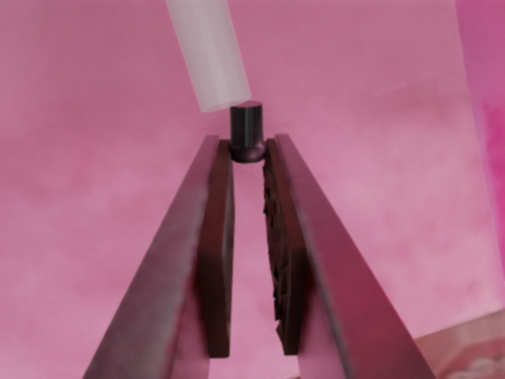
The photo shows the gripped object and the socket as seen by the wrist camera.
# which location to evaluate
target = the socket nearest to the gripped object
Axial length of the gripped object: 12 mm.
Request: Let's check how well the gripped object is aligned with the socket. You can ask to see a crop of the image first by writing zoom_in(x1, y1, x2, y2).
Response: zoom_in(200, 70, 310, 180)
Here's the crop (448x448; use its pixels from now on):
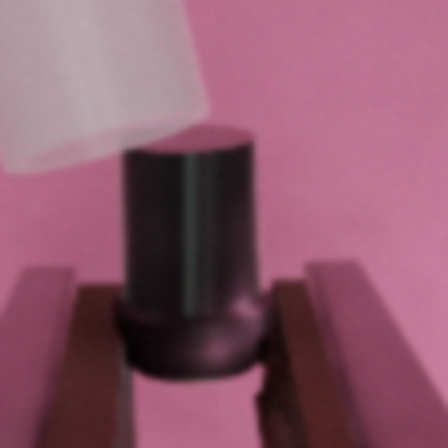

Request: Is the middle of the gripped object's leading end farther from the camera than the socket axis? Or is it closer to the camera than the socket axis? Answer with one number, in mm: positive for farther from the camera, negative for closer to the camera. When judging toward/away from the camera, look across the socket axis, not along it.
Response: +7.2

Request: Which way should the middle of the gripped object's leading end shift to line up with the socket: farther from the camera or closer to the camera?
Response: closer

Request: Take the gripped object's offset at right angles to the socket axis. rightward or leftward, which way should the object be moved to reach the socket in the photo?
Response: leftward

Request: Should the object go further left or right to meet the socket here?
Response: left

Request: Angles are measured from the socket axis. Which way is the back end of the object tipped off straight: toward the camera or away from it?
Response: The back end is tipped away from the camera.
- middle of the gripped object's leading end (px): (186, 137)
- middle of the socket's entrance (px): (106, 140)
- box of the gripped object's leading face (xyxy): [116, 124, 257, 152]
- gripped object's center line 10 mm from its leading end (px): (193, 326)
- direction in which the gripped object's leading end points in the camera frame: [-0.03, -0.90, -0.44]
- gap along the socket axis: 1.8 mm
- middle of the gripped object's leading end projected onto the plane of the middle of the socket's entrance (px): (177, 101)
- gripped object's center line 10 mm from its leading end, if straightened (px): (236, 323)
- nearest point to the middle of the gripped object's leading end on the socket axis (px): (118, 179)
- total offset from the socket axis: 8.1 mm
